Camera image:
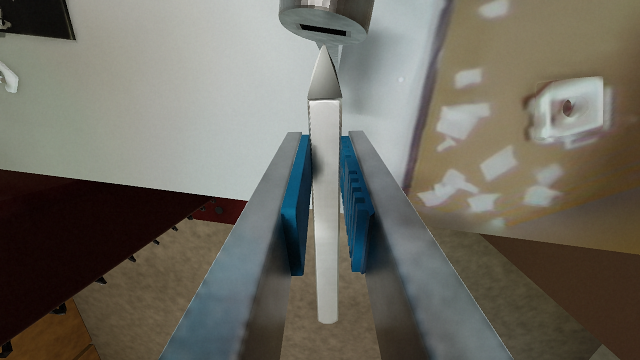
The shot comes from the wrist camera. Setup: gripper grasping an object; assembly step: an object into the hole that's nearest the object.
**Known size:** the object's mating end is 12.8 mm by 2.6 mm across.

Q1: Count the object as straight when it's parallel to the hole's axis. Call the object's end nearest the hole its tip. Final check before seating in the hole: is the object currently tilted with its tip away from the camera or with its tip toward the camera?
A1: It is tilted with its tip 3° toward the camera.

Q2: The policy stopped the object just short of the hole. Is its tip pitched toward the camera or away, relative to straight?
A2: Its tip is pitched toward the camera.

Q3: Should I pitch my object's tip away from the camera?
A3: Yes.

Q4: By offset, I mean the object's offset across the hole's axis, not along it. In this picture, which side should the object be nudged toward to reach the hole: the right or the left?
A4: It should be nudged toward the left.

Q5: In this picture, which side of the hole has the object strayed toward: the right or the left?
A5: It has strayed toward the right.

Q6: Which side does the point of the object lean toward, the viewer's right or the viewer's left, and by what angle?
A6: The viewer's left, 11°

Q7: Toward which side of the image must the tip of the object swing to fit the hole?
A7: Right

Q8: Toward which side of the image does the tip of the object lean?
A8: Left
